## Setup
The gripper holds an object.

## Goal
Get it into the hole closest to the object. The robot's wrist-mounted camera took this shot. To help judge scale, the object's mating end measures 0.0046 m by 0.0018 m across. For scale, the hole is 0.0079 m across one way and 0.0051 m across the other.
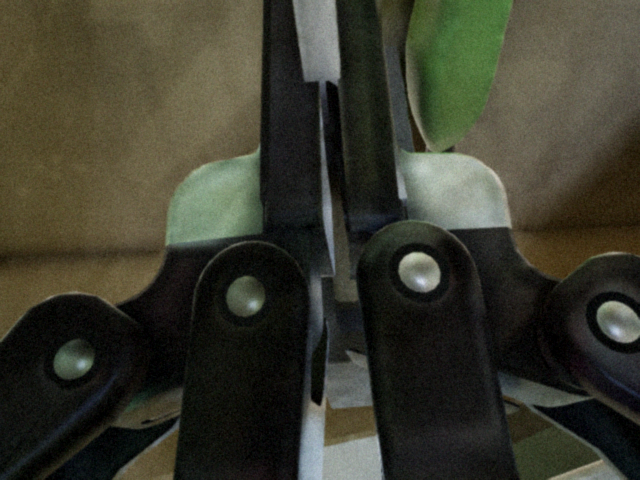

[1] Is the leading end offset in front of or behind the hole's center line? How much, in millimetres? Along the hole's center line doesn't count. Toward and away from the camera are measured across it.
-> 3.5 mm behind
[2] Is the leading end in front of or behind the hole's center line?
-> behind
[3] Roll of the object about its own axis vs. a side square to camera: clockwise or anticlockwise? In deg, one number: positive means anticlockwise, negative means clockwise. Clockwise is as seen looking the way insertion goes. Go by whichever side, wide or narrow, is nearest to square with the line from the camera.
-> -6
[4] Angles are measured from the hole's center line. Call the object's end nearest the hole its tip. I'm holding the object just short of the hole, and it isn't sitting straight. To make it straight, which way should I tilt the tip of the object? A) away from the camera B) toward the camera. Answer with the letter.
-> A
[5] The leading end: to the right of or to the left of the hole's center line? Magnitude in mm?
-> 0.6 mm left
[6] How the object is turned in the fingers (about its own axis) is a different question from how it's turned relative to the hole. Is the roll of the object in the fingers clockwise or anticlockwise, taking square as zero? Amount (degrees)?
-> 4 deg clockwise
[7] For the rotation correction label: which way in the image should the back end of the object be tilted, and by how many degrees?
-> Left, 2°
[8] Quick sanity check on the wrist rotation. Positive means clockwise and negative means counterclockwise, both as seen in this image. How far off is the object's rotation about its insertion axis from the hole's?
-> 5°
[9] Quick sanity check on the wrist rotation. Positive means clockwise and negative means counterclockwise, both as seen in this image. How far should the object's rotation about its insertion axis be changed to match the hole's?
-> -5°
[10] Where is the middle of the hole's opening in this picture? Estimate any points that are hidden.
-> (354, 319)
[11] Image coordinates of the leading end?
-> (347, 299)
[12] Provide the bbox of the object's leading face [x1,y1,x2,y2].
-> [335, 296, 358, 301]
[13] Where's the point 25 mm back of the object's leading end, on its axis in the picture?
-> (339, 223)
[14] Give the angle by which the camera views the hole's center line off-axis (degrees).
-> 21
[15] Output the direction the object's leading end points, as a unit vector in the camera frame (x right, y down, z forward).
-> [0.09, 0.59, 0.80]
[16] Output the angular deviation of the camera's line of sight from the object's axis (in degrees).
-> 30
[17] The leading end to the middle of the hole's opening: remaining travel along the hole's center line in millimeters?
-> 3.0 mm
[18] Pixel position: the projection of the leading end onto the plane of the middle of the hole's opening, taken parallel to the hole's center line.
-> (348, 304)
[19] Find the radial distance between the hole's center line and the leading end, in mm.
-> 3.5
